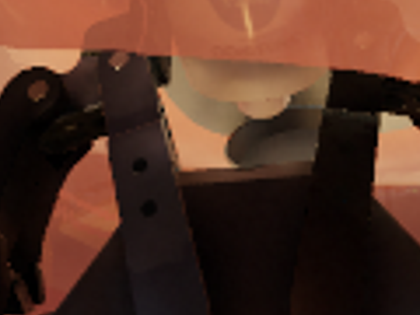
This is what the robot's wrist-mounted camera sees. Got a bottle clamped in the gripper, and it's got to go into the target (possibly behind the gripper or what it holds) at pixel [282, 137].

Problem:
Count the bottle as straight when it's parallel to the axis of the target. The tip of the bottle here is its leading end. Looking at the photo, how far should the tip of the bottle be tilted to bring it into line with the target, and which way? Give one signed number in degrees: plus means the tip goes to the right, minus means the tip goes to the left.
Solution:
9°
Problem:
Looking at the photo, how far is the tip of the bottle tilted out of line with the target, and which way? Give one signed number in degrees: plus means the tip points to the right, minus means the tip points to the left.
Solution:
-9°
